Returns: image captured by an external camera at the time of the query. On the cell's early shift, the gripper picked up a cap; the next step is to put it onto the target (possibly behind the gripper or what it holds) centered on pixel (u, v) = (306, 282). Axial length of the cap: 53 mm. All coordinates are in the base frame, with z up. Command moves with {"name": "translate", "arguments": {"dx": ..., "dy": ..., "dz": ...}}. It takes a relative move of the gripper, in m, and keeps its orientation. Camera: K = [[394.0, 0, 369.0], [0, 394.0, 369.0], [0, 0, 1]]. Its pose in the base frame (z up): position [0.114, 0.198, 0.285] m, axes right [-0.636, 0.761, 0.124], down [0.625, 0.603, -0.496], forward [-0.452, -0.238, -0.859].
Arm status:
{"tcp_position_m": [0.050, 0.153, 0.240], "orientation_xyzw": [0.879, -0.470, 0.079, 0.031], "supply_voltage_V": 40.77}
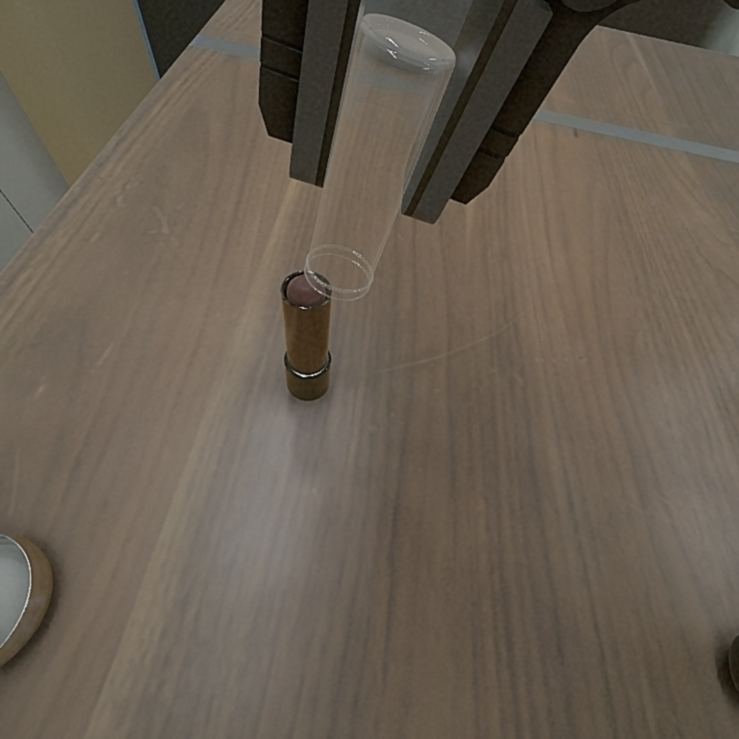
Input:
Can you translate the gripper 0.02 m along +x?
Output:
{"name": "translate", "arguments": {"dx": 0.020, "dy": 0.000, "dz": 0.000}}
